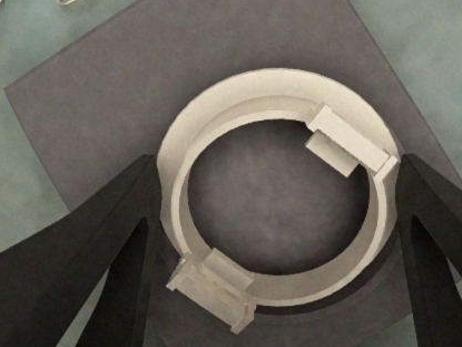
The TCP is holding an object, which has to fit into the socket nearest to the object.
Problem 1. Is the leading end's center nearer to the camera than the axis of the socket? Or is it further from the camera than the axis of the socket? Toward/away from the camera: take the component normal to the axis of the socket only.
Nearer
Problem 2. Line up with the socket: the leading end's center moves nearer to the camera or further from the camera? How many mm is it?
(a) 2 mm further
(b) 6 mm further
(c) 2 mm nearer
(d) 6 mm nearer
b
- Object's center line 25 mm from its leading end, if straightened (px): (278, 224)
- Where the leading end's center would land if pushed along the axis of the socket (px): (278, 188)
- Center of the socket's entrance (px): (280, 210)
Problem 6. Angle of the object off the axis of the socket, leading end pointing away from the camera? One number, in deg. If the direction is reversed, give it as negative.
-1
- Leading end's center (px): (278, 191)
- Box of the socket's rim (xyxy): [158, 88, 403, 314]
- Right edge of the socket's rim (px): (404, 205)
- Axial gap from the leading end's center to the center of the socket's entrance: 3 mm
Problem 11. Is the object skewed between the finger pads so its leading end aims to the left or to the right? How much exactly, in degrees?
0°
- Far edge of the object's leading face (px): (278, 297)
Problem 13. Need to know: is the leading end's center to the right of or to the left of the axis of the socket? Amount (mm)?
Left, 1 mm
